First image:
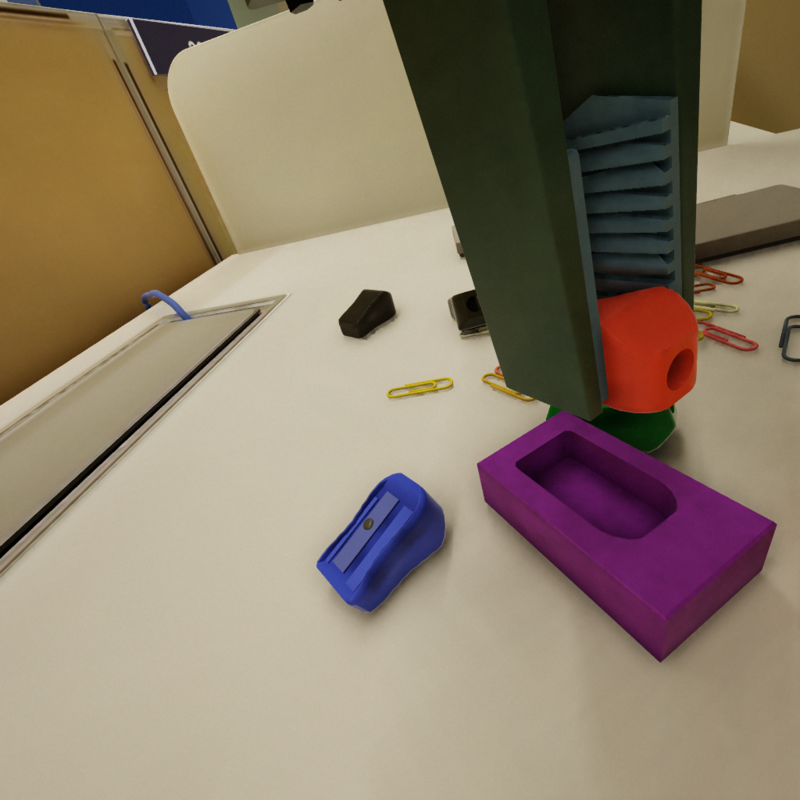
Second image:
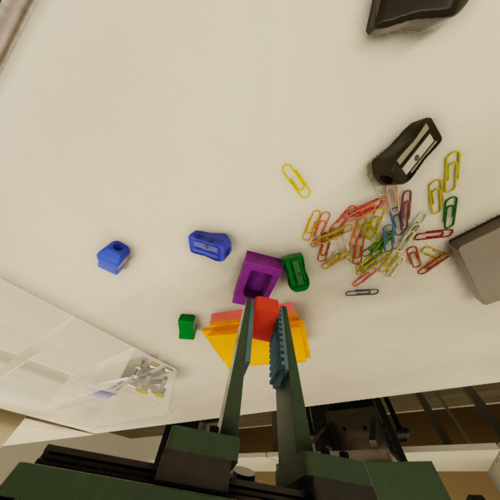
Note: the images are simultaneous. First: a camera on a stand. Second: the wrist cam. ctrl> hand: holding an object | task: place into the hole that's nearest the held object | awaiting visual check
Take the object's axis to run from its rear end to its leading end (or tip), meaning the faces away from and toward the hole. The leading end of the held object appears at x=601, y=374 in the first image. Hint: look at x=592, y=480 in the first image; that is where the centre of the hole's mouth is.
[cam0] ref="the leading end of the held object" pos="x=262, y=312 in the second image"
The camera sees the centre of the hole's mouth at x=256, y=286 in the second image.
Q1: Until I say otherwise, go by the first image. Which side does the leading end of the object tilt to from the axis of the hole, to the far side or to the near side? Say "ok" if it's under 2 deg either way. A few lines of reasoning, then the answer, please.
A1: Leading end at x=601, y=374
10 mm back along its center line: x=598, y=335
If it were straight, that would be at x=601, y=334
The difference has a component of 0.1 px to the far side
At about 2.32 px/mm, that's 0.1 / 2.32 = 0.0 mm
Its rear end leans asin(0.0 / 10) = 0° that way
So: ok
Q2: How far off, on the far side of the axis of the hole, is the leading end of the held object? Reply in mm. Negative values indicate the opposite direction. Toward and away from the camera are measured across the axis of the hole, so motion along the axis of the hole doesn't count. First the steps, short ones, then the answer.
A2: The first image: leading end at x=601, y=374, hole at x=592, y=480
The second image: leading end at x=262, y=312, hole at x=256, y=286
Let g be the gap along the axis, d the offset away from the first image's camera, and s the offset to the right in the first image
s ≈ 2.2 mm
In the first image it looks 23.3 mm out along the axis: 0.69 g + 0.72 d - 0.01 s = 23.3
In the second image it looks 21.0 mm out along the axis: 0.72 g - 0.3 d + 0.62 s = 21.0
Solving: g = 29.1 mm, d = 4.5 mm
So: +4.5
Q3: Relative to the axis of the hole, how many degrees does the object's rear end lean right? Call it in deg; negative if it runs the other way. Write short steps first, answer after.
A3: Leading end at x=601, y=374
10 mm back along its center line: x=598, y=335
If it were straight, that would be at x=601, y=334
The difference has a component of 3.2 px left
At about 5.22 px/mm, that's 3.2 / 5.22 = 0.6 mm
Its rear end leans asin(0.6 / 10) = 3° that way, so its leading end points right
So: -3
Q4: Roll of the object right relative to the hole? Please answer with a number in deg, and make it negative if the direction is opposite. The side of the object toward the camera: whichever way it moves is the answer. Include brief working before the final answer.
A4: Across its leading end, its midline runs from x=543, y=355 to x=679, y=399
Matched to the hole, that would run from x=545, y=354 to x=676, y=401
So it's rolled about 3° right
So: +3
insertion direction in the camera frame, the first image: [0.25, 0.80, 0.54]
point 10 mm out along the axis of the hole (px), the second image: x=256, y=294
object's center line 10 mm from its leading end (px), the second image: x=261, y=322
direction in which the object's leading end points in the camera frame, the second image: [0.07, -0.52, 0.85]
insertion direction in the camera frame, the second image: [0.05, -0.57, 0.82]
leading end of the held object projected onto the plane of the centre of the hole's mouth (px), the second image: x=261, y=286
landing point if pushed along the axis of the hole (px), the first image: x=601, y=467
